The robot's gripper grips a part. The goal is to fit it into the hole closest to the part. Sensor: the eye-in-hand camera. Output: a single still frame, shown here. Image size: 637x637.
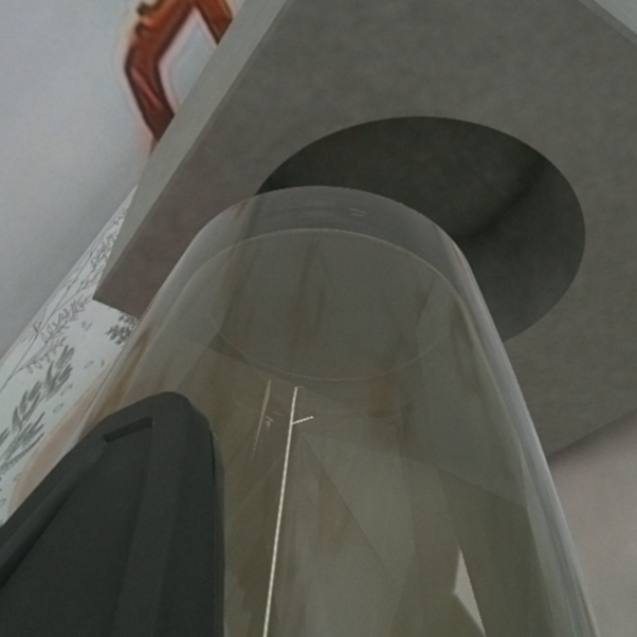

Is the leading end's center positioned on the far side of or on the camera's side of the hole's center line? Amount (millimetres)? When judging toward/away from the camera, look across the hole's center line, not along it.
6.2 mm to the camera's side

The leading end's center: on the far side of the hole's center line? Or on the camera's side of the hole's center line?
camera's side

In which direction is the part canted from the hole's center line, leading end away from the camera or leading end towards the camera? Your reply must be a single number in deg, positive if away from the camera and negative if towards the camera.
+1.4

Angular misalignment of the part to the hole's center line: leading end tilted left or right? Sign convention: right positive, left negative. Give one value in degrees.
+1.1
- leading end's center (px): (326, 299)
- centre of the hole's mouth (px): (409, 260)
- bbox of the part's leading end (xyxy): [181, 182, 475, 386]
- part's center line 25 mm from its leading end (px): (316, 414)
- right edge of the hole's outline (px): (581, 260)
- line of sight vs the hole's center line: 44.9°
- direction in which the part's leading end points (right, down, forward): [0.06, -0.66, 0.75]
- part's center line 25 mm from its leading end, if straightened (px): (319, 417)
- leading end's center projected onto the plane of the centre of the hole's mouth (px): (330, 238)
